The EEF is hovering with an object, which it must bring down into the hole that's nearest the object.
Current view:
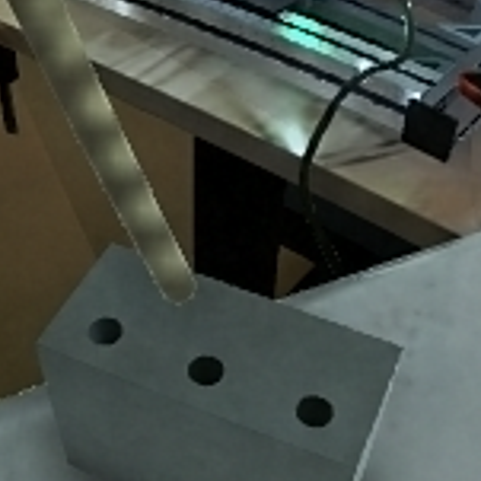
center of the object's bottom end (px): (181, 293)
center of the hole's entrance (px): (206, 370)
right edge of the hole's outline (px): (224, 370)
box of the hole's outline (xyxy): [187, 355, 224, 385]
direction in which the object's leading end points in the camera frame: [0.12, 0.55, 0.83]
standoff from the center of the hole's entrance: 20.3 mm
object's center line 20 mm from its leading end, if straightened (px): (181, 202)
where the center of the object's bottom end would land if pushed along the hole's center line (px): (183, 366)
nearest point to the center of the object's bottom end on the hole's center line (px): (206, 297)
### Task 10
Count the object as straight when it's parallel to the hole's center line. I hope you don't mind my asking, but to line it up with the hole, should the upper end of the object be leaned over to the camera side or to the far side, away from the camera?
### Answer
Far side
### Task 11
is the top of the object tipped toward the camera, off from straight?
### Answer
yes
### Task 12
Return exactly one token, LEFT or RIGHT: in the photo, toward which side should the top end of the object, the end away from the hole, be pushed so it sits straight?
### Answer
RIGHT
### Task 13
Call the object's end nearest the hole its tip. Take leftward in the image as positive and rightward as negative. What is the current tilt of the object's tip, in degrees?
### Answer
-18°
